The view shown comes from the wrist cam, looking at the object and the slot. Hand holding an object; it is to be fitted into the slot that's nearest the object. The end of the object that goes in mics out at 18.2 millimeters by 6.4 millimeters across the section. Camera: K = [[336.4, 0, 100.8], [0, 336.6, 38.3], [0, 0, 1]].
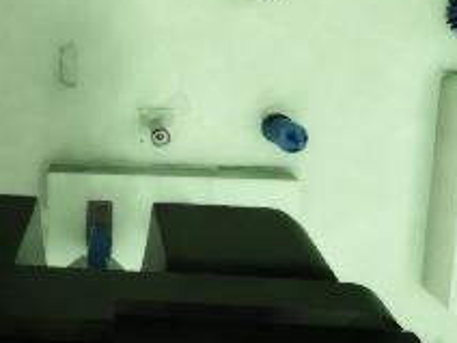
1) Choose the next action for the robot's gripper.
Roll the object 9.2° counterclockwise, as seen from its tail end. Move the object 5.5 mm towards the camera. Then push it straight in.
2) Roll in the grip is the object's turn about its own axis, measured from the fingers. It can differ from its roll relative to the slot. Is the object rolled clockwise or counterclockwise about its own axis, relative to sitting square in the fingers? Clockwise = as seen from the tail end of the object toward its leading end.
clockwise
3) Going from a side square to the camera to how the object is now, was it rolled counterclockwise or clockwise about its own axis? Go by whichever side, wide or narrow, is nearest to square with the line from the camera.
clockwise
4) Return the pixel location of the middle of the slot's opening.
(99, 224)
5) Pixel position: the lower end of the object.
(97, 241)
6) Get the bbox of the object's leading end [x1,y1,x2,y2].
[87, 221, 108, 261]
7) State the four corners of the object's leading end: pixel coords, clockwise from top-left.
(94, 221), (108, 224), (101, 261), (87, 258)
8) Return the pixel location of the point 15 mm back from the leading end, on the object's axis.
(96, 267)
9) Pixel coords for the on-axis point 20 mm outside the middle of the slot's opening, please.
(97, 255)
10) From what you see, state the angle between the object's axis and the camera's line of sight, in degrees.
36.5°
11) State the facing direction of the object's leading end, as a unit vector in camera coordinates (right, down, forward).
[0.02, -0.09, 1.00]
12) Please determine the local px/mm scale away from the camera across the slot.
2.1
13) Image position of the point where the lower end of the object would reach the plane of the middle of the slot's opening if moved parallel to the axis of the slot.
(98, 236)
